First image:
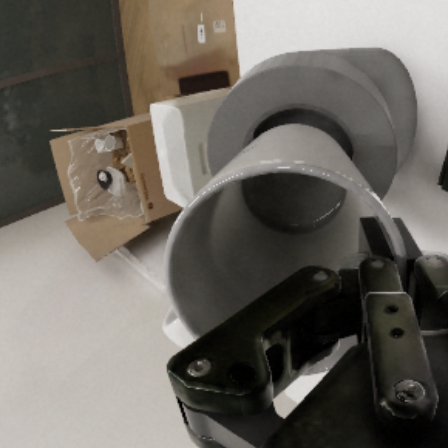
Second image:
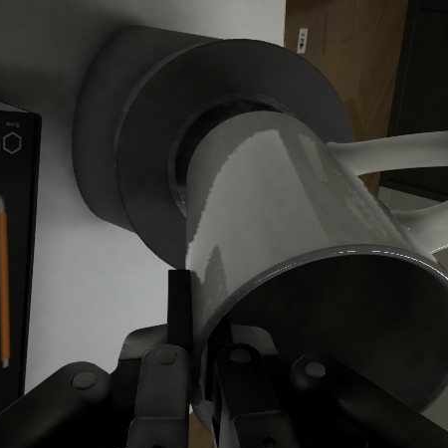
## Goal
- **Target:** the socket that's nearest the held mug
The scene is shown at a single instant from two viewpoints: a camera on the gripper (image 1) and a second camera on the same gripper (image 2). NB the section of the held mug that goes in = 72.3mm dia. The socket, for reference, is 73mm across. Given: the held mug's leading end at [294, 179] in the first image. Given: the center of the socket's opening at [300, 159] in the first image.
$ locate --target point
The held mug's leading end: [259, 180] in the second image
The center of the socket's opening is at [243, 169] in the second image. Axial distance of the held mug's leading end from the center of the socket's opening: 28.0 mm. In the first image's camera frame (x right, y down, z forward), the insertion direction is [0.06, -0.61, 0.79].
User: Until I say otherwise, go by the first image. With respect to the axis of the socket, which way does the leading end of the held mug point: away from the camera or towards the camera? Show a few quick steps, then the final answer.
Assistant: If it were straight, the held mug would be seen about 30° from end-on
It's seen about 16° from end-on
Its back end leans 30 - 16 = 14° towards the camera, so its leading end points away from the camera
So: Away
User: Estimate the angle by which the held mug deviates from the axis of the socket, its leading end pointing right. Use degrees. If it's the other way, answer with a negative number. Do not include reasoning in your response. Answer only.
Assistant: -2
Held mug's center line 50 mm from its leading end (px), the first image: [291, 207]
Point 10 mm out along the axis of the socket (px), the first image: [298, 166]
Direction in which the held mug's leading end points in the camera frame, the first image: [-0.02, -0.41, 0.91]
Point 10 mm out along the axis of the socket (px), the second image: [248, 173]
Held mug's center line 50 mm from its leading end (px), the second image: [280, 233]
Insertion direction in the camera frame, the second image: [-0.30, -0.31, 0.90]
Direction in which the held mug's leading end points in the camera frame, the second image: [-0.19, -0.52, 0.83]
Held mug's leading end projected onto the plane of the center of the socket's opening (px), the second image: [244, 169]
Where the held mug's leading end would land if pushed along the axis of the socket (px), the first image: [299, 159]
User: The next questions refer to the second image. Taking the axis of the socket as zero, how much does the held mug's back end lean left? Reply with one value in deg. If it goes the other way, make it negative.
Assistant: 6
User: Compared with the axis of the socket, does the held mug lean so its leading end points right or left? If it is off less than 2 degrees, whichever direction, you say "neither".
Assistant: Right
